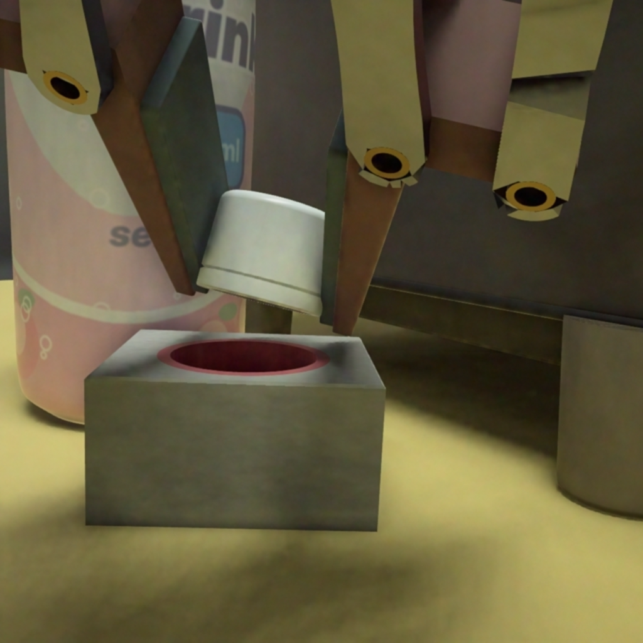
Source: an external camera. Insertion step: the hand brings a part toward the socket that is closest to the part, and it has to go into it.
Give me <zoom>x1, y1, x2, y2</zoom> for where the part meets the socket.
<zoom>90, 140, 420, 470</zoom>
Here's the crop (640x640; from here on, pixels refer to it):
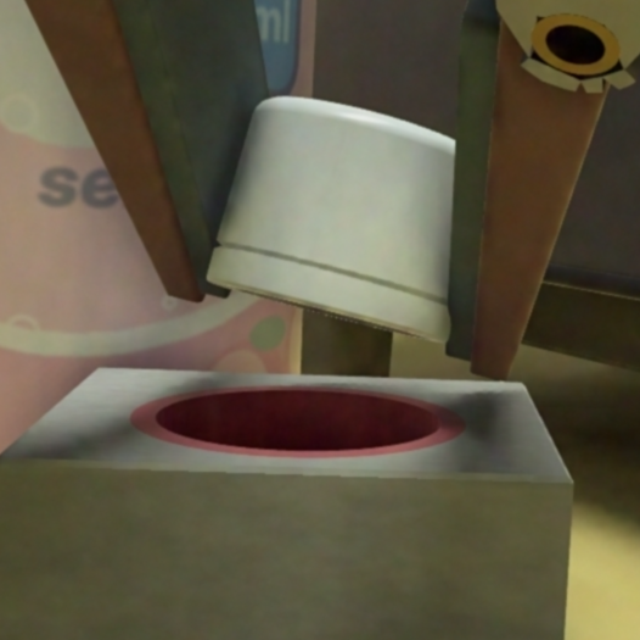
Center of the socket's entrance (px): [299, 417]
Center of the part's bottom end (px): [327, 312]
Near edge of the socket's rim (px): [297, 451]
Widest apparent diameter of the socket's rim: 286 px
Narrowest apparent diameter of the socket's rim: 61 px
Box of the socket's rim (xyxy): [155, 389, 441, 451]
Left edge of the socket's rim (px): [156, 414]
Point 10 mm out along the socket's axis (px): [302, 326]
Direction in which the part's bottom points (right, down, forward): [-0.25, 0.97, -0.02]
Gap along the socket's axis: 11.6 mm
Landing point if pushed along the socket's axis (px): [324, 419]
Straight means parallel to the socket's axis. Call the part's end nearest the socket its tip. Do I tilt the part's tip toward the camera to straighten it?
No.
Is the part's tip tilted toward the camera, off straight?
Yes.
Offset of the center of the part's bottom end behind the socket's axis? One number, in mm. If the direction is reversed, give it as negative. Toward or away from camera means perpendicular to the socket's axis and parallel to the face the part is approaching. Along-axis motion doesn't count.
-0.6
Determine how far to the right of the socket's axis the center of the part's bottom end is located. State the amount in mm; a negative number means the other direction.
2.6
